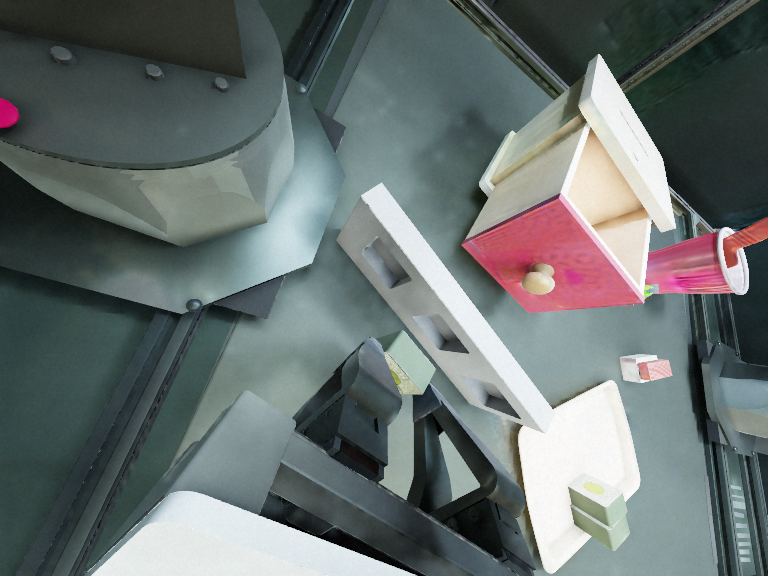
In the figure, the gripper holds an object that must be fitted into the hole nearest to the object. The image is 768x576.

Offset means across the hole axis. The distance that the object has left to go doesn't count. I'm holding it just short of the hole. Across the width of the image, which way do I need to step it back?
To the right.
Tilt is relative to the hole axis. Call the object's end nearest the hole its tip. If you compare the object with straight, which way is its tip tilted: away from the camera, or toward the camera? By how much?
Away from the camera, 14.0 degrees
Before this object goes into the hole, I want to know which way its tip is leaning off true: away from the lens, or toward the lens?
Away from the lens
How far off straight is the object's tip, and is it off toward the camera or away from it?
14.0°, away from the camera
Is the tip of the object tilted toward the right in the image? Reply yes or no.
no
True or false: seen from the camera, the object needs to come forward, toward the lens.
False
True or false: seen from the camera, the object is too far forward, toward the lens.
True
